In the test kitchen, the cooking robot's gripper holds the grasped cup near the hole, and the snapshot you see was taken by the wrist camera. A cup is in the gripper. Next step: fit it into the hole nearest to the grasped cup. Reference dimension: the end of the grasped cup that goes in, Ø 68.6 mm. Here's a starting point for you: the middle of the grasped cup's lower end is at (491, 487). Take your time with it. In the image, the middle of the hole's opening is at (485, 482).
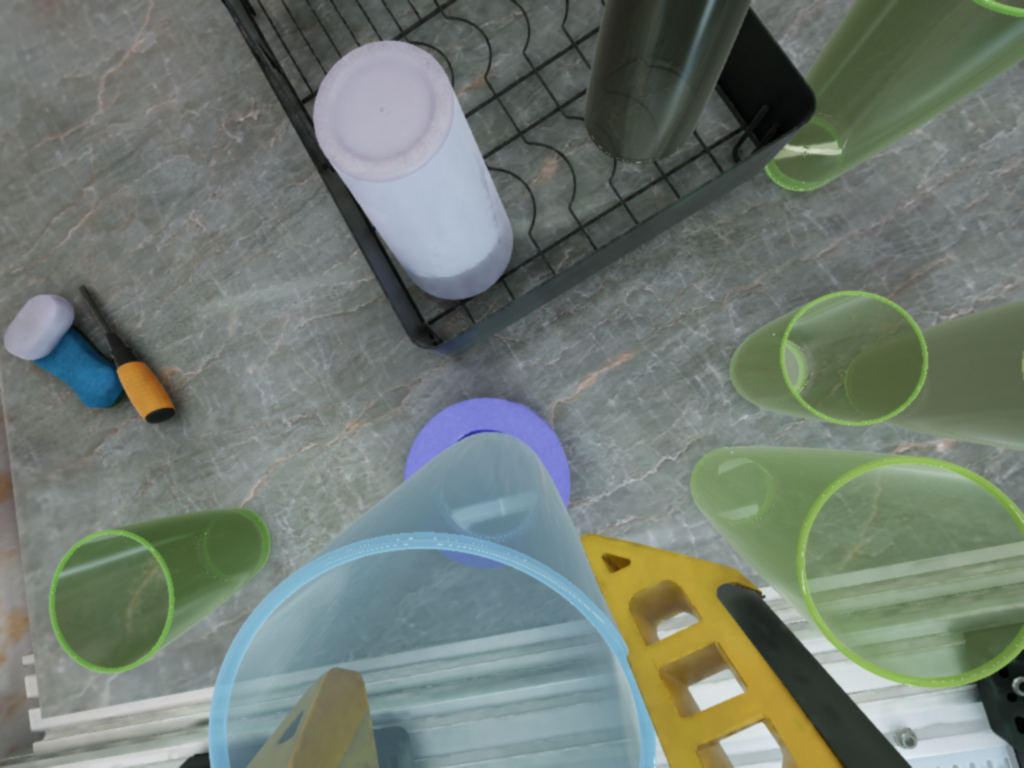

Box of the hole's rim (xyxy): [434, 429, 537, 534]
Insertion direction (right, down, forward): [0.10, 0.05, 0.99]
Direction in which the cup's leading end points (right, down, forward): [0.02, -0.07, 1.00]
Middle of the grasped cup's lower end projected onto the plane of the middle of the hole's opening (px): (500, 474)

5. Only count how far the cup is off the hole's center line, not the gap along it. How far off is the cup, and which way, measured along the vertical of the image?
5.5 mm toward the top

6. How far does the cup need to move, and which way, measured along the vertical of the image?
5.5 mm toward the bottom

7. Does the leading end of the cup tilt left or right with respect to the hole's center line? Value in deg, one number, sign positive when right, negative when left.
-4

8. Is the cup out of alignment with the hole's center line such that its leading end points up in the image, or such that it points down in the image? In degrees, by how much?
Up, 7°

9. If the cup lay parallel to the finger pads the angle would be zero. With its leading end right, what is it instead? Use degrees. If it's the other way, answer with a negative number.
-2
